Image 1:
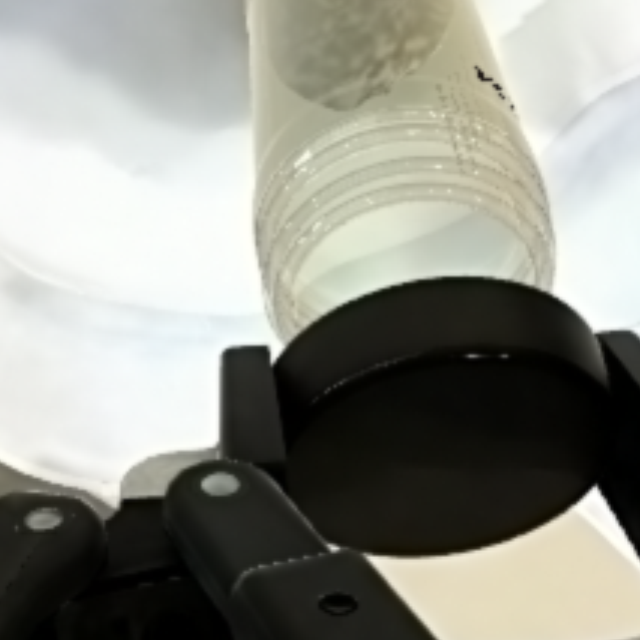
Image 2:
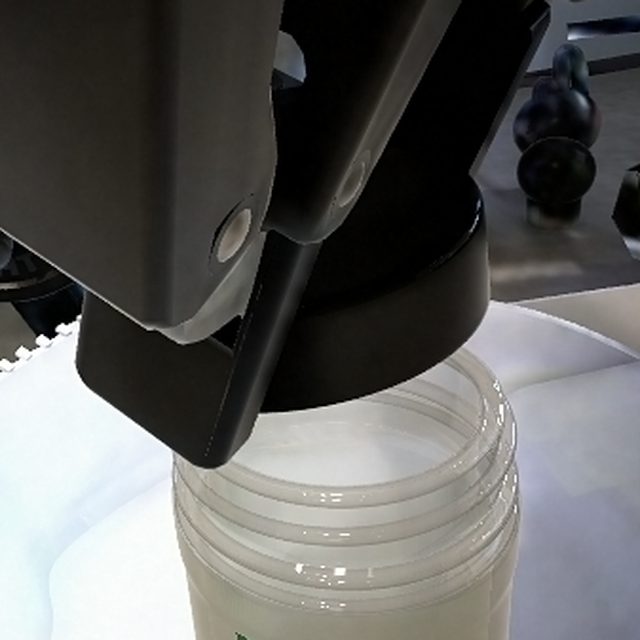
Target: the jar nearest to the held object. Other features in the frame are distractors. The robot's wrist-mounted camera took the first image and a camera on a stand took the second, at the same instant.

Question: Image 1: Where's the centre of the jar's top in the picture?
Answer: (416, 303)

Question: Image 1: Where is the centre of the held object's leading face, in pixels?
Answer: (433, 395)

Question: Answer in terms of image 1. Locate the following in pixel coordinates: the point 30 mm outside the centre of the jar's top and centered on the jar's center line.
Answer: (442, 456)

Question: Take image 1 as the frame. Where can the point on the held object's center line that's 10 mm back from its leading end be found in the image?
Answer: (443, 451)

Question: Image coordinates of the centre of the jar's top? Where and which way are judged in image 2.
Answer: (333, 391)

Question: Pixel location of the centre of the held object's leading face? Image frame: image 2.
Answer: (284, 303)

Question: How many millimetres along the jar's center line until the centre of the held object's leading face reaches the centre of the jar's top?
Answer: 13.4 mm

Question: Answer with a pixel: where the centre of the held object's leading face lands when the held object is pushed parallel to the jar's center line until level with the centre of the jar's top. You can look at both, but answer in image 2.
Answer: (289, 385)

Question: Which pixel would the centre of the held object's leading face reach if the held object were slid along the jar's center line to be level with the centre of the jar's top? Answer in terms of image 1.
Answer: (422, 331)

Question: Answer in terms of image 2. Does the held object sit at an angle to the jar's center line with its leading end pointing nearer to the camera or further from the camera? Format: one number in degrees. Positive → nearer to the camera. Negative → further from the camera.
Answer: 1.5

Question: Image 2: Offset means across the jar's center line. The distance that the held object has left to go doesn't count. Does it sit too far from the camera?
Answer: Yes.

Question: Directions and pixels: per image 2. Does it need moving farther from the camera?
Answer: No.

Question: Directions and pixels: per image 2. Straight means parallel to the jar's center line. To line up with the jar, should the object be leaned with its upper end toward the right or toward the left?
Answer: Its upper end should be leaned toward the right.

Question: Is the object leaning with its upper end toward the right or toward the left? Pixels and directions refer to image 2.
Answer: Its upper end is leaning toward the left.
